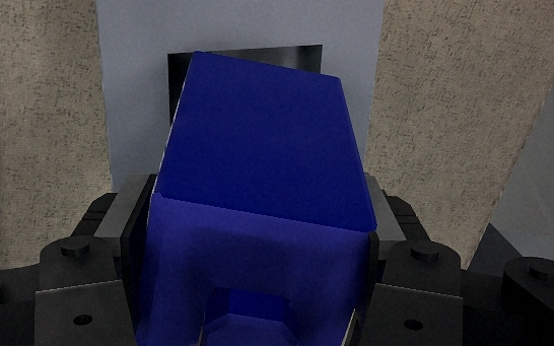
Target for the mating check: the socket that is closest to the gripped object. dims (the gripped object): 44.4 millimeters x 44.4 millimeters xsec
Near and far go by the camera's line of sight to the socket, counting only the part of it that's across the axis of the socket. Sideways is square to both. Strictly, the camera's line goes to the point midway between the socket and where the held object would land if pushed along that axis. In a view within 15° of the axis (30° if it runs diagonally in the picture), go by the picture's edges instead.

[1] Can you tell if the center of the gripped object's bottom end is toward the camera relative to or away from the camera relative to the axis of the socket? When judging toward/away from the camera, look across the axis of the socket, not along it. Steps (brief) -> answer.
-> Leading end at [253, 128], socket at [245, 120]
Gap along the axis ≈ 11.2 mm
Pushed straight in, it lands at [244, 113]
Its miss has a component of 6.1 px toward the camera
Scale that way ≈ 2.69 px/mm
Offset = 6.1 / 2.69 = 2.3 mm
Answer: toward

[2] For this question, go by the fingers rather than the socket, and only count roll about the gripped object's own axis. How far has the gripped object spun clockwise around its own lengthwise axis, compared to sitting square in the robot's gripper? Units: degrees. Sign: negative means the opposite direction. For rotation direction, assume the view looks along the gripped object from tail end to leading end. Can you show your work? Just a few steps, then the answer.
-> Across its leading end, its midline runs from [182, 115] to [323, 141]
Square in the fingers, that would run from [181, 127] to [325, 129]
So it's rolled about 11° clockwise
Answer: 11

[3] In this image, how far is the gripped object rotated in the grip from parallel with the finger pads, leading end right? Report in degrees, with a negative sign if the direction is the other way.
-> 1

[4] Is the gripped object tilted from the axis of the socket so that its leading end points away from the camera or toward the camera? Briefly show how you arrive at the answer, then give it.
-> Leading end at [253, 128]
50 mm back along its center line: [249, 223]
If it were straight, that would be at [303, 219]
The difference has a component of 18.7 px toward the camera
At about 3.25 px/mm, that's 18.7 / 3.25 = 5.8 mm
Its tail end leans asin(5.8 / 50) = 7° that way, so its leading end points away from the camera
Answer: away

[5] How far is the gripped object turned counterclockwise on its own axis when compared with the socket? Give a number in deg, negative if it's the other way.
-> -9

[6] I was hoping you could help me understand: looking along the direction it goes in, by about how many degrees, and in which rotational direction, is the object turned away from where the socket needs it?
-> 9° clockwise

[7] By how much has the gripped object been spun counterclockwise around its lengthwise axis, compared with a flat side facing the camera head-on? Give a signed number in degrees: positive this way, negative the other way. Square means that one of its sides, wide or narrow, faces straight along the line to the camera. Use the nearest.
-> -9

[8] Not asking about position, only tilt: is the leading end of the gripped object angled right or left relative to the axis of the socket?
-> right

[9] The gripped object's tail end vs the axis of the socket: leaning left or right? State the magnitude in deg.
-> left, 14°
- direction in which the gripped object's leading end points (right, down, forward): [0.03, -0.47, 0.88]
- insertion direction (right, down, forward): [-0.23, -0.46, 0.86]
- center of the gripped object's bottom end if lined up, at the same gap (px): [253, 135]
